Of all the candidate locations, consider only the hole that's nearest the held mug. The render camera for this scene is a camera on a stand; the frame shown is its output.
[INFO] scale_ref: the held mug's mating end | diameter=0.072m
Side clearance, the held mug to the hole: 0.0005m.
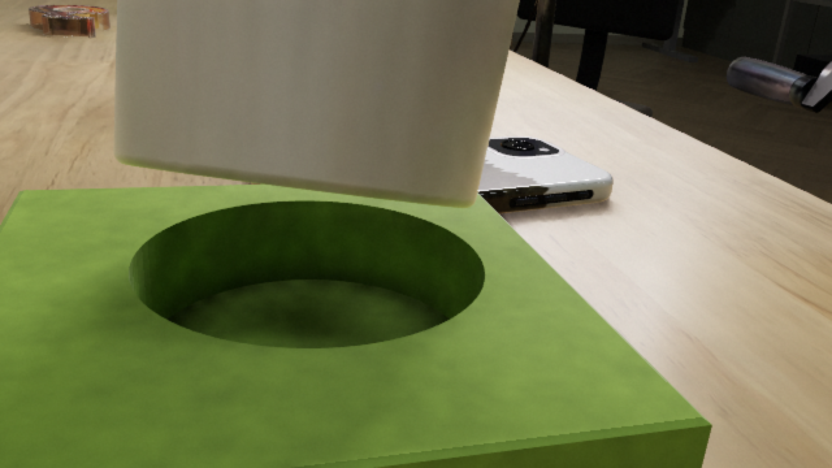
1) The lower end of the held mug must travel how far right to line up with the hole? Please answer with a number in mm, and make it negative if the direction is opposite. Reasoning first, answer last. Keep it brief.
Lower end at (300, 186), hole at (312, 259)
Gap along the axis ≈ 18.2 mm
Pushed straight in, it lands at (299, 271)
Its miss has a component of 12.9 px left
Scale that way ≈ 4.86 px/mm
Offset = 12.9 / 4.86 = 2.7 mm
Answer: +2.7

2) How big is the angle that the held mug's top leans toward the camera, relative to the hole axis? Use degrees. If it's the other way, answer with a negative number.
-18

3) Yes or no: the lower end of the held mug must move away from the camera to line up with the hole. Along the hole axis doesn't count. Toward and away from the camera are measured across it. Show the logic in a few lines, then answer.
Lower end at (300, 186), hole at (312, 259)
Gap along the axis ≈ 18.2 mm
Pushed straight in, it lands at (299, 271)
Its miss has a component of 11.6 px toward the camera
Scale that way ≈ 2.01 px/mm
Offset = 11.6 / 2.01 = 5.8 mm
Answer: Yes

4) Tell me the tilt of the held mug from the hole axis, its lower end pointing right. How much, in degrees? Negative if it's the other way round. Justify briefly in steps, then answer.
Lower end at (300, 186)
30 mm back along its center line: (319, 32)
If it were straight, that would be at (301, 29)
The difference has a component of 17.8 px right
At about 5.4 px/mm, that's 17.8 / 5.4 = 3.3 mm
Its top leans asin(3.3 / 30) = 6° that way, so its lower end points left
Answer: -6

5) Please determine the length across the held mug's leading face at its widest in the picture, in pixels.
363 px

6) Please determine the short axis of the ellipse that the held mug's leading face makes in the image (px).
5 px

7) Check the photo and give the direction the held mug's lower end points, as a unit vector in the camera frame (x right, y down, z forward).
[-0.13, 0.99, 0.05]

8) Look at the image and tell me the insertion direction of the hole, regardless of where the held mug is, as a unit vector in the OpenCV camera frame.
[-0.06, 0.92, 0.38]

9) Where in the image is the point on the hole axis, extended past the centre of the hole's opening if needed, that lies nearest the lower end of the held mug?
(313, 177)

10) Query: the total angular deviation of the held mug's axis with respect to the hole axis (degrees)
19 degrees
